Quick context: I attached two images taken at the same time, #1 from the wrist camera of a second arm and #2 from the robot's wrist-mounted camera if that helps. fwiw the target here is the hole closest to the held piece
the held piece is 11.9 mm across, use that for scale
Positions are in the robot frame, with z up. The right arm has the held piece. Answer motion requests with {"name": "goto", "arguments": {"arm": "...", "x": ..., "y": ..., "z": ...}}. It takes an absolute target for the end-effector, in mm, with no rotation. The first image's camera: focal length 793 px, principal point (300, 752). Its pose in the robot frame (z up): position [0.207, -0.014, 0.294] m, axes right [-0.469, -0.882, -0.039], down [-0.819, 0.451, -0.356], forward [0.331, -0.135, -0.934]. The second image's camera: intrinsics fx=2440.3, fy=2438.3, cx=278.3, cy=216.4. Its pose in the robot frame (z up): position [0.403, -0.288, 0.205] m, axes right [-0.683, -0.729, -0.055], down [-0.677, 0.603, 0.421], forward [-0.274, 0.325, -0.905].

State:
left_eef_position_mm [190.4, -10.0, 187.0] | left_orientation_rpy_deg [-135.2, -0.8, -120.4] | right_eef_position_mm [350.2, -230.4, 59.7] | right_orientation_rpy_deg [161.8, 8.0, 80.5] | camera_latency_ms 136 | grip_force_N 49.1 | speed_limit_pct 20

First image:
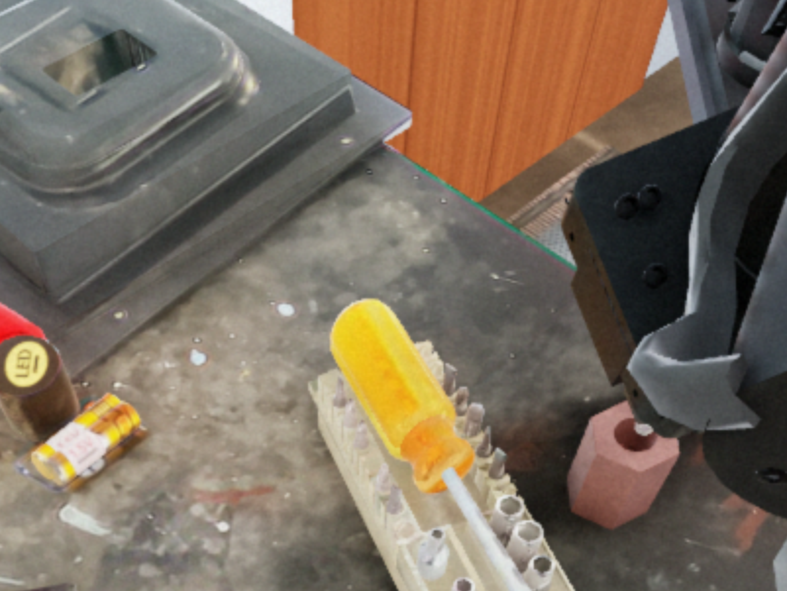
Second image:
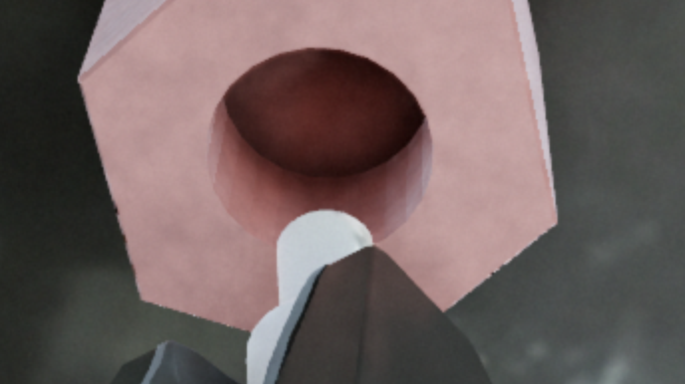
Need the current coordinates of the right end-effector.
[350.2, -230.4, 59.7]

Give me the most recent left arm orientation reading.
[-135.2, -0.8, -120.4]
